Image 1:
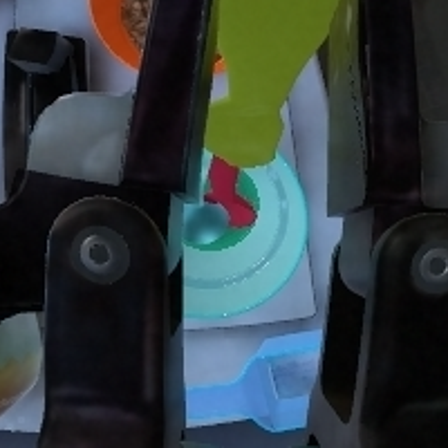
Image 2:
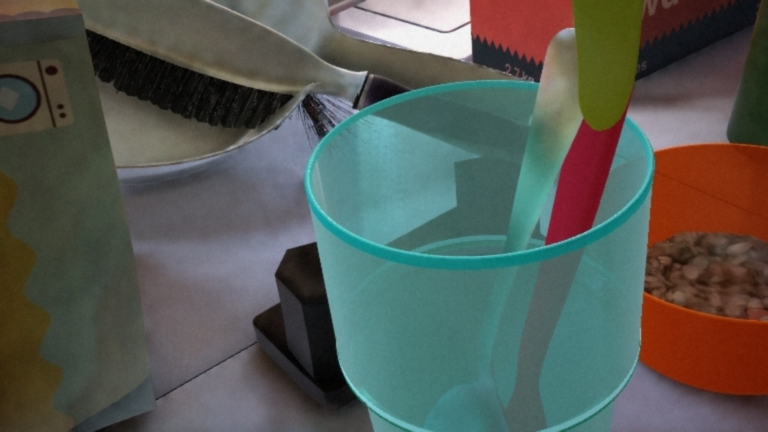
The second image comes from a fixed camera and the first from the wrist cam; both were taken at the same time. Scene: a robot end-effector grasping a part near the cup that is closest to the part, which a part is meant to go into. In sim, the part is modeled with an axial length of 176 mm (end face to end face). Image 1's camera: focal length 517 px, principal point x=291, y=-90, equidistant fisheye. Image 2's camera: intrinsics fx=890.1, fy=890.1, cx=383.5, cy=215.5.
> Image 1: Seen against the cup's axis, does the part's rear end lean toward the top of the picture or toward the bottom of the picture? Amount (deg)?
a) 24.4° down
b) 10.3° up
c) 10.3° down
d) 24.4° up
b
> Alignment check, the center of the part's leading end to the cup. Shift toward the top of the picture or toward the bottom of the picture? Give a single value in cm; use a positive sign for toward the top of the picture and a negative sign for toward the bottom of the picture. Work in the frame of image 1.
-2.33
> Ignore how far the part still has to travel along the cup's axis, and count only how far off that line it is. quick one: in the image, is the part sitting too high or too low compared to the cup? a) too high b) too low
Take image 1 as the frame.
a
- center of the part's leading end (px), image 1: x=245, y=166
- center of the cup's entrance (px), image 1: x=201, y=220
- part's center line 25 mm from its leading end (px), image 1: x=249, y=153
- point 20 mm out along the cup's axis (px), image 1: x=199, y=225
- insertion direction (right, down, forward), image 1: [-0.13, 0.49, 0.86]
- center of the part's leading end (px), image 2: x=594, y=129
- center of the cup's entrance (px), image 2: x=475, y=156
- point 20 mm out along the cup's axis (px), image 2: x=470, y=83
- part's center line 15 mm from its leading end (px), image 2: x=604, y=70
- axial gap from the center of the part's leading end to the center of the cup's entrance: 0.60 cm
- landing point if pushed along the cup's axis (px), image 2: x=593, y=151
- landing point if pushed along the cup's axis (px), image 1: x=244, y=167
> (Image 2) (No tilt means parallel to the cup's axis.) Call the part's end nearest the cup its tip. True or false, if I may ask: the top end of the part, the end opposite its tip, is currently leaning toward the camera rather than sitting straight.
False
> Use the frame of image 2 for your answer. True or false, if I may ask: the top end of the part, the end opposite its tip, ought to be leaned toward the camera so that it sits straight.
True
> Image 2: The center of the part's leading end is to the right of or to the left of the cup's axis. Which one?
right
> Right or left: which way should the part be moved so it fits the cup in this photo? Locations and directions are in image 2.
left
